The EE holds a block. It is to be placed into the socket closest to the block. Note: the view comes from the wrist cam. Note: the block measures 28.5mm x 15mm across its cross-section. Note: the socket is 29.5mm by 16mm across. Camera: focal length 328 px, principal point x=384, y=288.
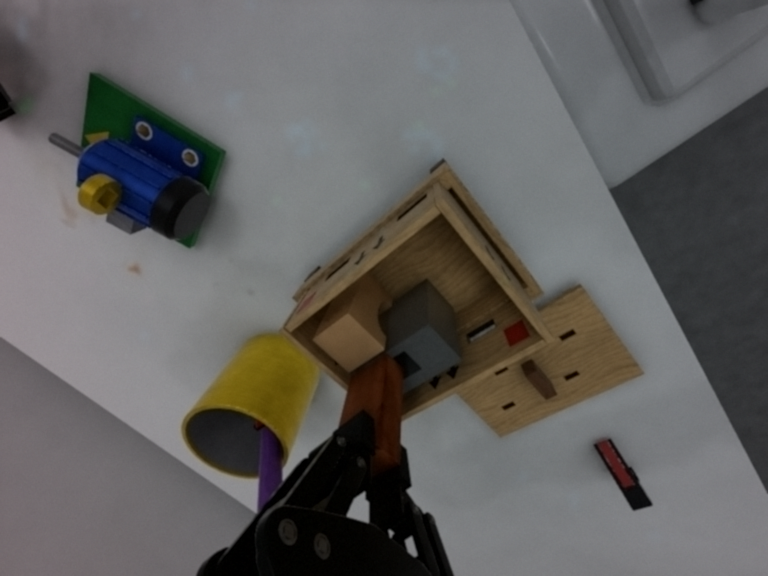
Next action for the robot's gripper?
Shift the block 9.5 mm to the right and 1.4 mm toward the viewer. Then slide it straight in.
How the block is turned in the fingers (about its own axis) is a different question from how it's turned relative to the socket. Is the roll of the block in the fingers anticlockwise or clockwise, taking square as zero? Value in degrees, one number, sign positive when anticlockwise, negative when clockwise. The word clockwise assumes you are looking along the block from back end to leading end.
-0.8
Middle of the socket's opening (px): x=393, y=371
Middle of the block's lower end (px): x=376, y=372
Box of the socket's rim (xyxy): [365, 350, 422, 391]
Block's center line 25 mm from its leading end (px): x=371, y=405
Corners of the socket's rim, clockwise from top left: x=365, y=375, x=404, y=350, x=422, y=368, x=383, y=391
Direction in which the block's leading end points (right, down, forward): [0.08, -0.45, 0.89]
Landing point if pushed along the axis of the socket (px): x=376, y=371
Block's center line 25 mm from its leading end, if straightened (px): x=370, y=406
